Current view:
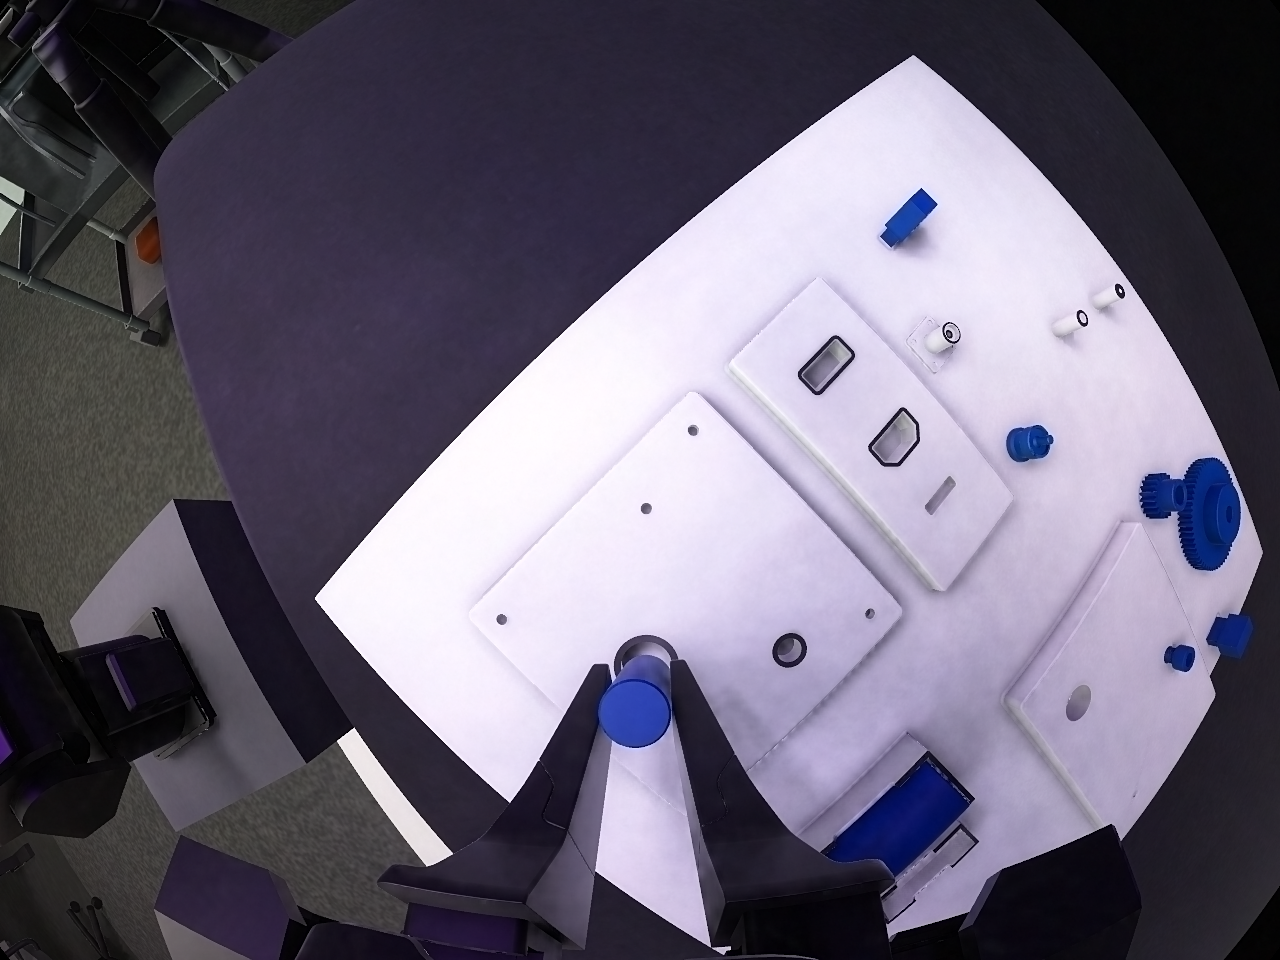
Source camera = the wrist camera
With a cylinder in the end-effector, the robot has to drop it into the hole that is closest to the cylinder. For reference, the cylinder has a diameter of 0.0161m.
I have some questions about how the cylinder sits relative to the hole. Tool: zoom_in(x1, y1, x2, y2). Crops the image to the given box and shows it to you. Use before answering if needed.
zoom_in(550, 590, 750, 790)
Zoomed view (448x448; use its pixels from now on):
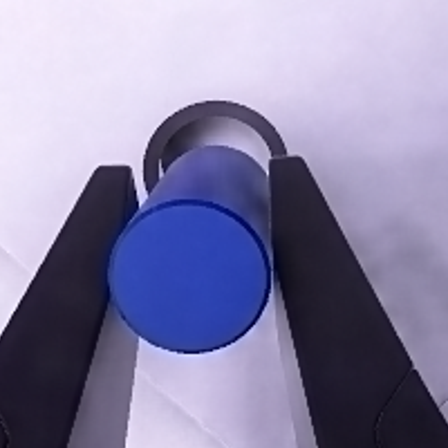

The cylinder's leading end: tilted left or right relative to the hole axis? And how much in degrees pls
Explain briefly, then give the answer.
Leading end at (215, 201)
30 mm back along its center line: (201, 242)
If it were straight, that would be at (220, 281)
The difference has a component of 16.1 px left
At about 8.81 px/mm, that's 16.1 / 8.81 = 1.8 mm
Its rear end leans asin(1.8 / 30) = 3° that way, so its leading end points right
Final answer: Right, 3°

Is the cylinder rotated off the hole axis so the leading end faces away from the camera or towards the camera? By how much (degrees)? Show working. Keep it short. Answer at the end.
If it were straight, the cylinder would be seen about 18° from end-on
It's seen about 10° from end-on
Its rear end leans 18 - 10 = 8° towards the camera, so its leading end points away from the camera
Final answer: Away, 8°
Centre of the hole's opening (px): (216, 170)
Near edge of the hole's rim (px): (213, 115)
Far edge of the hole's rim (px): (218, 224)
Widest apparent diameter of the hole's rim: 115 px
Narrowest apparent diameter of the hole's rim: 107 px
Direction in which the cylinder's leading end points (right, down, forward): [0.06, 0.21, 0.98]
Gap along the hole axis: 15.5 mm
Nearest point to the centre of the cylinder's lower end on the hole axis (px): (217, 202)
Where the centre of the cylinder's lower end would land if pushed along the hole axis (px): (214, 170)
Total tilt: 10°
